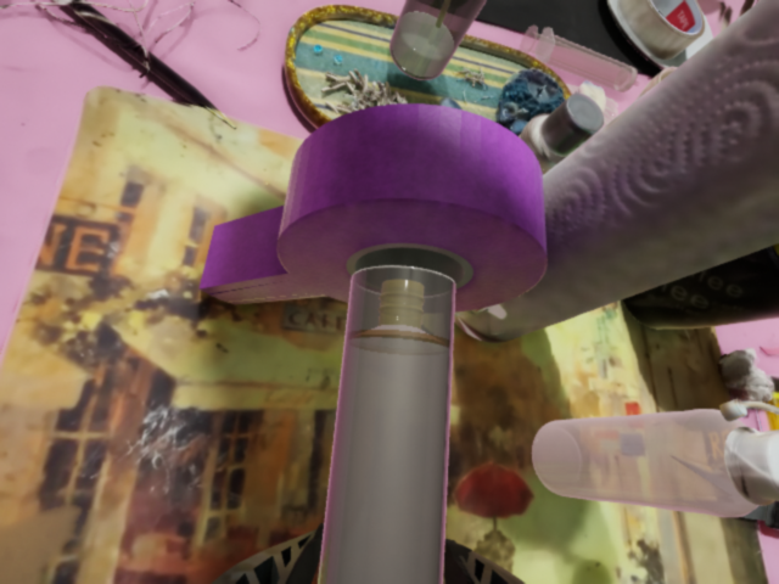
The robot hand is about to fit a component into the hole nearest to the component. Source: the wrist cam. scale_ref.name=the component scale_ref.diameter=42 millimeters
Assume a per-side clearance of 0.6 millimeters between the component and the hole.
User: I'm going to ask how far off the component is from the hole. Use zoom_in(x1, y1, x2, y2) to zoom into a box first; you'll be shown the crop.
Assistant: zoom_in(150, 114, 620, 584)
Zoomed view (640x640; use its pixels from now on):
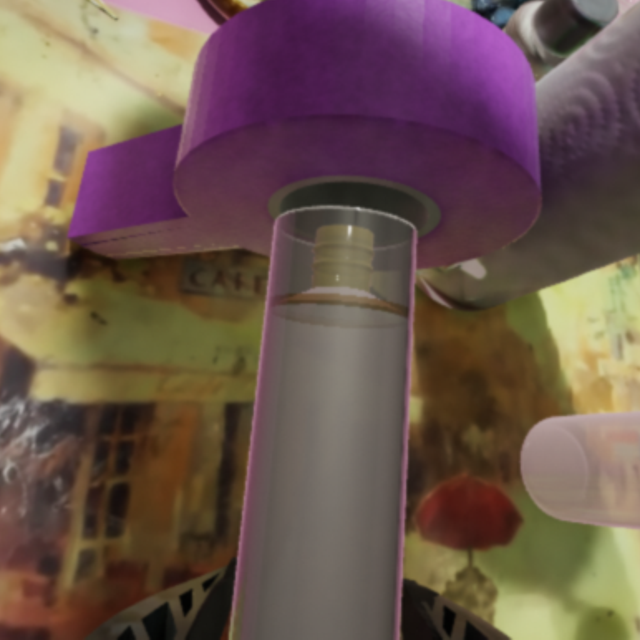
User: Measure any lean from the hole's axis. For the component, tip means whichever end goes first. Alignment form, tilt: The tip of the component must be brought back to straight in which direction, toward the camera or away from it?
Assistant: The tip must be brought back 5.0° away from the camera.
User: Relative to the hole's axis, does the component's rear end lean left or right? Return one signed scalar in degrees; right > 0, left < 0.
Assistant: -0.3
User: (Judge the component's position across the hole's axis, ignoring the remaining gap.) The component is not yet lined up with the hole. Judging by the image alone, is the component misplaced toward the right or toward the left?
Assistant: Toward the left
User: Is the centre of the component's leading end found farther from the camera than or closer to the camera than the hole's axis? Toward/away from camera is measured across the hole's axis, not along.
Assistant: farther
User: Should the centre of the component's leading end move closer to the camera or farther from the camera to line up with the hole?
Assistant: closer
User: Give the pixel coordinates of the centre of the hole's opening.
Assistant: [353, 215]
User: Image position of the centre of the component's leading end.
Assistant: [345, 230]
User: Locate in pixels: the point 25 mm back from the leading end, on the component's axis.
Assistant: [339, 313]
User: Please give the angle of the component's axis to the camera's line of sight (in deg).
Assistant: 72.8
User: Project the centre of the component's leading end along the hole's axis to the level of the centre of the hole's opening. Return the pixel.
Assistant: [345, 221]
